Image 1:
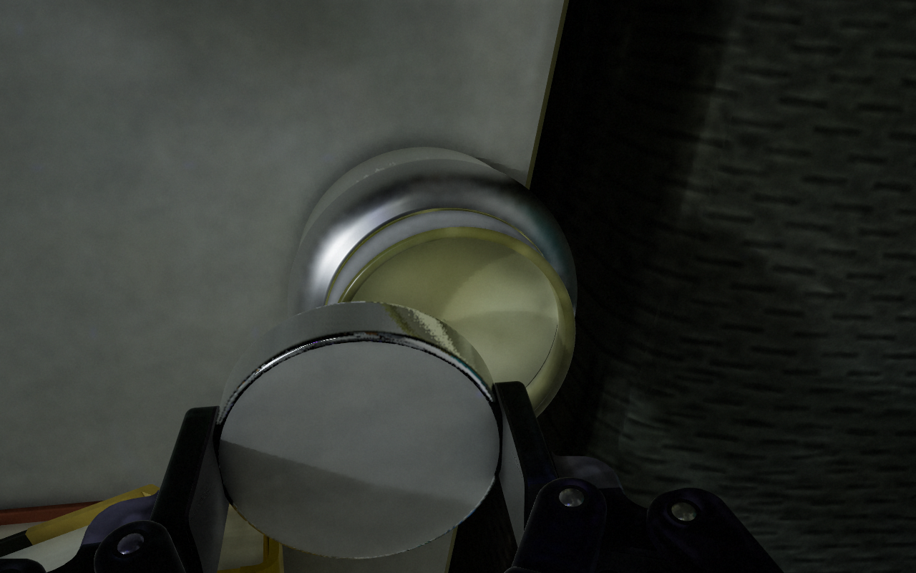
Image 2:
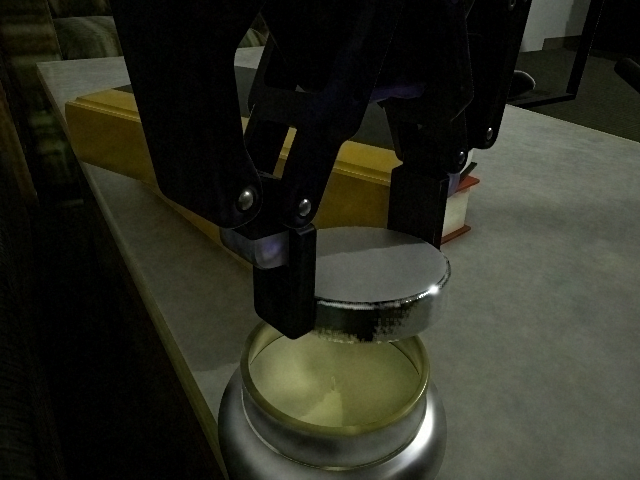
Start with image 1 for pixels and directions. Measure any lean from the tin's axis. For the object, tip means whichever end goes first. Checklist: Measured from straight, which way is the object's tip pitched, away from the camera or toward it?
The tip is pitched 6° toward the camera.

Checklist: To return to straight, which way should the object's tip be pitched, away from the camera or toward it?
The tip should be pitched 6° away from the camera.

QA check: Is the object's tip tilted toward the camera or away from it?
The tip is tilted 6° toward the camera.

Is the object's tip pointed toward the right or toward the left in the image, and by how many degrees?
Toward the right, 5°

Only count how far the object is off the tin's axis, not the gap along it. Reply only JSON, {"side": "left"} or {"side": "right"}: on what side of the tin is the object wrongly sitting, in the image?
{"side": "left"}

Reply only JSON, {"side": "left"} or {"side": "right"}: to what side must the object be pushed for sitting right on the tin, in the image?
{"side": "right"}

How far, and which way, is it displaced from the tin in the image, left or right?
25.3 mm left

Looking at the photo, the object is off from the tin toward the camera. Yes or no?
No

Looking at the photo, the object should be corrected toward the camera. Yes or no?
Yes
